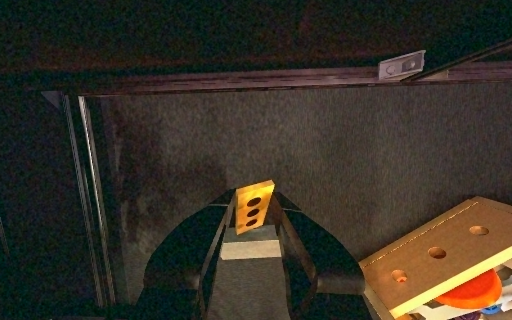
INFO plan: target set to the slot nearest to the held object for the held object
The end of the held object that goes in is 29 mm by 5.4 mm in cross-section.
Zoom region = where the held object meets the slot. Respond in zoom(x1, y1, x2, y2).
zoom(200, 170, 310, 280)
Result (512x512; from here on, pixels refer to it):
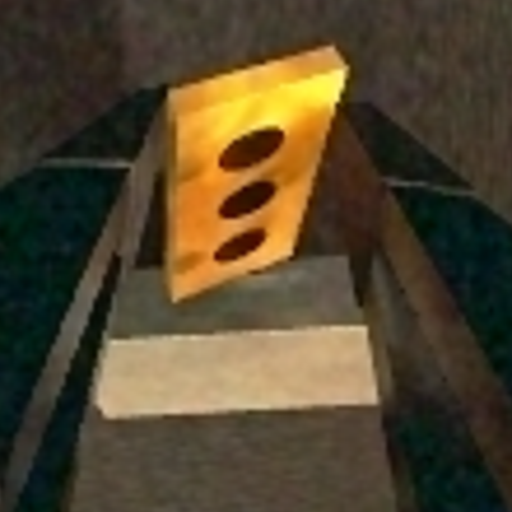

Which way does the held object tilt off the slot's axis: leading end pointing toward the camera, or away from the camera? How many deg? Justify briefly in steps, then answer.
Leading end at (229, 267)
50 mm back along its center line: (249, 147)
If it were straight, that would be at (197, 134)
The difference has a component of 22.5 px toward the camera
At about 4.53 px/mm, that's 22.5 / 4.53 = 5.0 mm
Its tail end leans asin(5.0 / 50) = 6° that way, so its leading end points away from the camera
So: away, 6°

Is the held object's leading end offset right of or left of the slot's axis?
left

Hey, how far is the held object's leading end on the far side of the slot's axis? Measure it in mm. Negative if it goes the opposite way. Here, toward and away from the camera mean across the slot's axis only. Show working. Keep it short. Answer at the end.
Leading end at (229, 267), slot at (244, 293)
Gap along the axis ≈ 23.6 mm
Pushed straight in, it lands at (240, 314)
Its miss has a component of 19.8 px toward the camera
Scale that way ≈ 3.96 px/mm
Offset = 19.8 / 3.96 = 5.0 mm
So: -5.0

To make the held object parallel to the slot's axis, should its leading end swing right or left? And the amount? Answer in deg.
right, 10°

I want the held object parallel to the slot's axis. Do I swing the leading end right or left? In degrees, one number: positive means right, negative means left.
+10

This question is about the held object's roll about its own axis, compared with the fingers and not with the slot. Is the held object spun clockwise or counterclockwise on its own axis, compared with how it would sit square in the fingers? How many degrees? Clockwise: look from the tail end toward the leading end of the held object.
counterclockwise, 26°

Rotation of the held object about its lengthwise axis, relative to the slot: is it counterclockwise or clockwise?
counterclockwise

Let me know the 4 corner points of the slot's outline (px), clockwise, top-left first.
(179, 278), (309, 270), (311, 308), (177, 316)

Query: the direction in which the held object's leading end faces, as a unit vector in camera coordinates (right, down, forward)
[-0.10, 0.71, 0.70]

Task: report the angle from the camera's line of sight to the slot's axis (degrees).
26°
